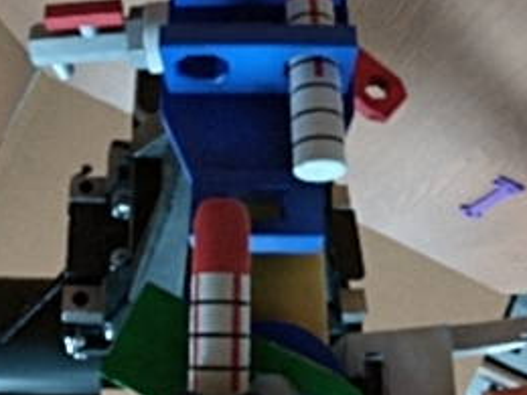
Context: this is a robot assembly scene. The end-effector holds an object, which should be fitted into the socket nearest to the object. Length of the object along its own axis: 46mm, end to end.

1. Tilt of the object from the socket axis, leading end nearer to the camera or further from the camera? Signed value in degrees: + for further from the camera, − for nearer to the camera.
-4
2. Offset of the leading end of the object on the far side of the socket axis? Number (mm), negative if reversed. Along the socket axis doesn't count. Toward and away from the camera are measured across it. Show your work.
Leading end at (222, 203), socket at (203, 69)
Gap along the axis ≈ 27.2 mm
Pushed straight in, it lands at (223, 57)
Its miss has a component of 12.3 px nearer to the camera
Scale that way ≈ 2.76 px/mm
Offset = 12.3 / 2.76 = 4.5 mm
=> -4.5
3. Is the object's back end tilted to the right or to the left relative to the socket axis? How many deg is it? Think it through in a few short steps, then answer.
Leading end at (222, 203)
30 mm back along its center line: (218, 390)
If it were straight, that would be at (219, 391)
The difference has a component of 0.1 px to the left
At about 6.53 px/mm, that's 0.1 / 6.53 = 0.0 mm
Its back end leans asin(0.0 / 30) = 0° that way
=> 0°
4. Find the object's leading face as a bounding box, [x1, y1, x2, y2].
[198, 197, 246, 208]
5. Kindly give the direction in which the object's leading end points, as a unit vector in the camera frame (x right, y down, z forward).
[0.02, -0.97, 0.26]
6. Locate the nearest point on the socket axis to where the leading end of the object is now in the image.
(199, 210)
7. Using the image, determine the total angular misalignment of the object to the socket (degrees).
4°
